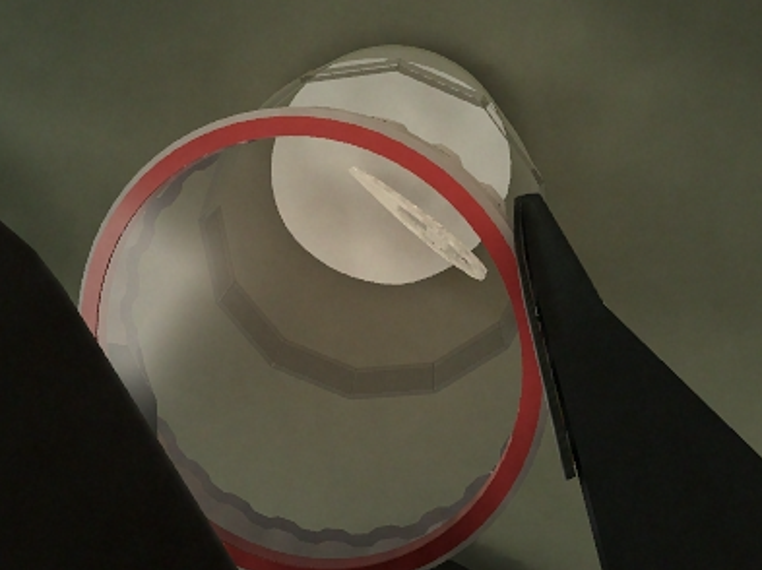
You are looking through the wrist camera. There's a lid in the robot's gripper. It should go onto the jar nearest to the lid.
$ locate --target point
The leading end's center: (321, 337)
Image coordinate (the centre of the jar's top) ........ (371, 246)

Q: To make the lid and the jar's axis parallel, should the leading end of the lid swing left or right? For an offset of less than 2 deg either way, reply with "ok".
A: Left
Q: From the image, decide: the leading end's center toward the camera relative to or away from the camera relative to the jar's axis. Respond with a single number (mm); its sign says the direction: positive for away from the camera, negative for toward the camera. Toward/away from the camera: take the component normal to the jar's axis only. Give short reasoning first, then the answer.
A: Leading end at (321, 337), jar at (371, 246)
Gap along the axis ≈ 28.8 mm
Pushed straight on, it lands at (339, 283)
Its miss has a component of 44.9 px away from the camera
Scale that way ≈ 4.12 px/mm
Offset = 44.9 / 4.12 = 10.9 mm
Final answer: 10.9
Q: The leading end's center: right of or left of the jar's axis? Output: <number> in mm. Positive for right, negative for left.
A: -4.6
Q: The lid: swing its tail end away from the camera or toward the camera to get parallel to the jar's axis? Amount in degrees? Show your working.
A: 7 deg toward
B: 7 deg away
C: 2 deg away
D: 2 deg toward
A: Leading end at (321, 337)
10 mm back along its center line: (304, 352)
If it were straight, that would be at (312, 361)
The difference has a component of 6.1 px toward the camera
At about 4.93 px/mm, that's 6.1 / 4.93 = 1.2 mm
Its tail end leans asin(1.2 / 10) = 7° that way, so its leading end points away from the camera
Final answer: B
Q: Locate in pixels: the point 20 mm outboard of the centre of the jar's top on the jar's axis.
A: (363, 277)
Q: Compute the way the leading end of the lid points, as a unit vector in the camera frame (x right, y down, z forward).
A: [0.25, -0.16, 0.96]
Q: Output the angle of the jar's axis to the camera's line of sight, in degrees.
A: 19
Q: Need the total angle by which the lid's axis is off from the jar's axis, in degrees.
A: 13
